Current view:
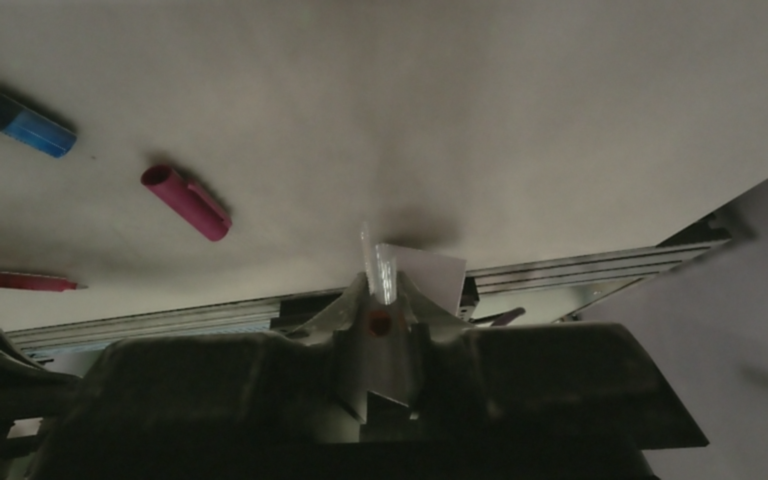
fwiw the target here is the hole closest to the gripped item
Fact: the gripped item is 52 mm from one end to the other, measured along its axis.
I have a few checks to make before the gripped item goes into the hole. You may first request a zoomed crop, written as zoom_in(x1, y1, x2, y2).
zoom_in(300, 200, 450, 350)
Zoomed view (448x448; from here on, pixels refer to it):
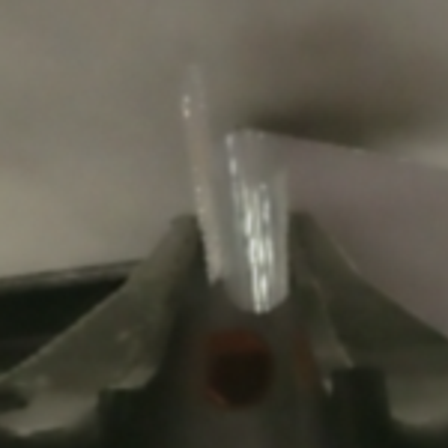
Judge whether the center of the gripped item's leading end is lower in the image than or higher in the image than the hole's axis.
Higher
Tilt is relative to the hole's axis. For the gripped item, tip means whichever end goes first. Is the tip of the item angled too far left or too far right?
Too far left
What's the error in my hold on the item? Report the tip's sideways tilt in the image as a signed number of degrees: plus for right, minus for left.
-9°
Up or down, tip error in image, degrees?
Down 16°
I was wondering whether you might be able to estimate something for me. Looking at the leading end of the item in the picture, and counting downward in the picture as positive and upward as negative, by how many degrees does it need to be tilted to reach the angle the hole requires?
-16°
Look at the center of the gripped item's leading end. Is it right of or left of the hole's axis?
Right
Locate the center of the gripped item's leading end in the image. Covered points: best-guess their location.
(249, 281)
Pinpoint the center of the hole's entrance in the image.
(227, 366)
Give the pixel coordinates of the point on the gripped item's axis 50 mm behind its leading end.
(230, 91)
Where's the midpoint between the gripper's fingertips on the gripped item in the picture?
(244, 214)
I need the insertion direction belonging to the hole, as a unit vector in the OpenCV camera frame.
[0.22, 0.45, 0.87]
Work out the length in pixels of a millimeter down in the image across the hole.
5.5
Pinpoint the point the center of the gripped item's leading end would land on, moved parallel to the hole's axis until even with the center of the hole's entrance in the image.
(258, 292)
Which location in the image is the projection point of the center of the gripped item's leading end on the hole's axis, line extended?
(216, 358)
